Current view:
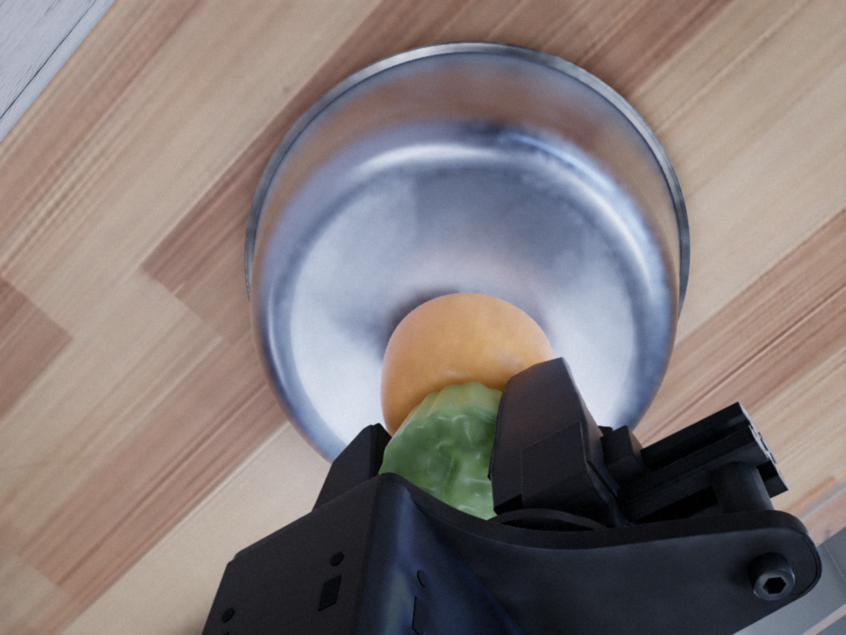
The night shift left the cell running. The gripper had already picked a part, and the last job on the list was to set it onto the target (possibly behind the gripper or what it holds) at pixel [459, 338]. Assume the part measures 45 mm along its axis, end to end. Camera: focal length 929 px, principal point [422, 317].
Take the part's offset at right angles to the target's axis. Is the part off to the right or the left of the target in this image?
The right
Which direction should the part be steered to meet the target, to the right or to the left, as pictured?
It should be steered to the left.
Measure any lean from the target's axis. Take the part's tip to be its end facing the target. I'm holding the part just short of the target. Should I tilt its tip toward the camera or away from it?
Away from the camera.
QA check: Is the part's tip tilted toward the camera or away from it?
The tip is tilted 8° toward the camera.
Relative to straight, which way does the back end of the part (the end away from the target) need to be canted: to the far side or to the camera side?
Camera side
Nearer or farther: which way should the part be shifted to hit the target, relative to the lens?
Nearer
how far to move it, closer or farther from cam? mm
closer, 4.6 mm
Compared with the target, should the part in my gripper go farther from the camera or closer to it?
It should go closer to the camera.
